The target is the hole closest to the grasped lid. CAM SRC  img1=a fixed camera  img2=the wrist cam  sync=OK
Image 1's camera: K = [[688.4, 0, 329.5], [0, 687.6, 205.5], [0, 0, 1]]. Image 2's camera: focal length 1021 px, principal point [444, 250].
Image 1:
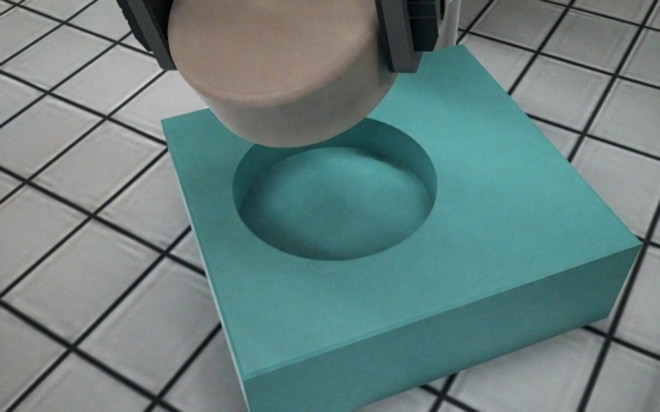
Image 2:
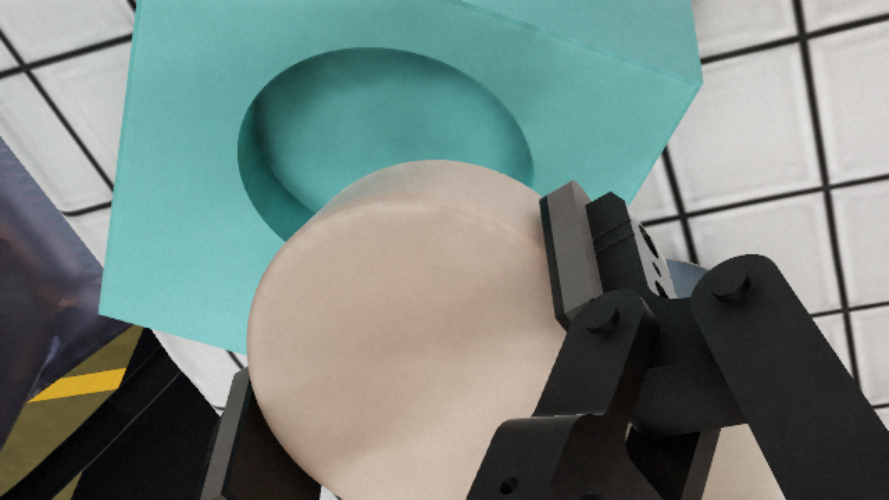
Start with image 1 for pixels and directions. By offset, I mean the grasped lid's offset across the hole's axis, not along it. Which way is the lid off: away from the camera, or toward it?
away

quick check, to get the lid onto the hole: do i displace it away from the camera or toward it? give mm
toward the camera, 15.5 mm

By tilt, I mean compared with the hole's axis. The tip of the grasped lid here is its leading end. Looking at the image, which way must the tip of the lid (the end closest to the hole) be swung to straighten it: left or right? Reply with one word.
left

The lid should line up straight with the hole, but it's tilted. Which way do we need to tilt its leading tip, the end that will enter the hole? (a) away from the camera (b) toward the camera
b

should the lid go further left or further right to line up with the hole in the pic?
further right
